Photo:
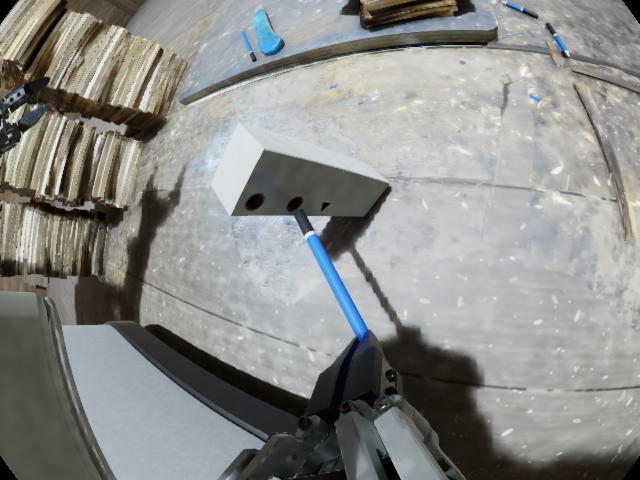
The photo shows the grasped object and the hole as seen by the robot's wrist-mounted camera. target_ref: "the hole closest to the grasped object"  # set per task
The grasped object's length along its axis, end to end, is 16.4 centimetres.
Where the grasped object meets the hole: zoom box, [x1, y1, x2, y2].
[250, 170, 350, 270]
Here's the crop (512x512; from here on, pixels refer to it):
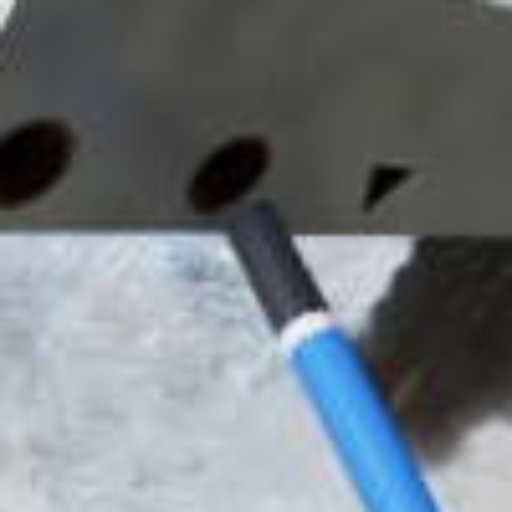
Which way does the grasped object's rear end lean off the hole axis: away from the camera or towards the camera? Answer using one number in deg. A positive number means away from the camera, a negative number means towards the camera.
-5
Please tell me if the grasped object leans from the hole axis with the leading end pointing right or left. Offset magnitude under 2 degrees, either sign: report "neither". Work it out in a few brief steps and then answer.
Leading end at [244, 212]
30 mm back along its center line: [342, 397]
If it were straight, that would be at [386, 376]
The difference has a component of 46.6 px left
At about 8.48 px/mm, that's 46.6 / 8.48 = 5.5 mm
Its rear end leans asin(5.5 / 30) = 11° that way, so its leading end points right
Answer: Right
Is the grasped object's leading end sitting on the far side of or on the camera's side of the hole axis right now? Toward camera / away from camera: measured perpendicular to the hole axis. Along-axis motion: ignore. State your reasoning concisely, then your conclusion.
Leading end at [244, 212], hole at [229, 174]
Gap along the axis ≈ 2.0 mm
Pushed straight in, it lands at [236, 202]
Its miss has a component of 25.3 px away from the camera
Scale that way ≈ 4.2 px/mm
Offset = 25.3 / 4.2 = 6.0 mm
Answer: Far side
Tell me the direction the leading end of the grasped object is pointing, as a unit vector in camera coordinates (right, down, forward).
[-0.42, -0.78, 0.47]
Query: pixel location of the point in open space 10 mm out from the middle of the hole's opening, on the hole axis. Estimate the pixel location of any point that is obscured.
[274, 226]
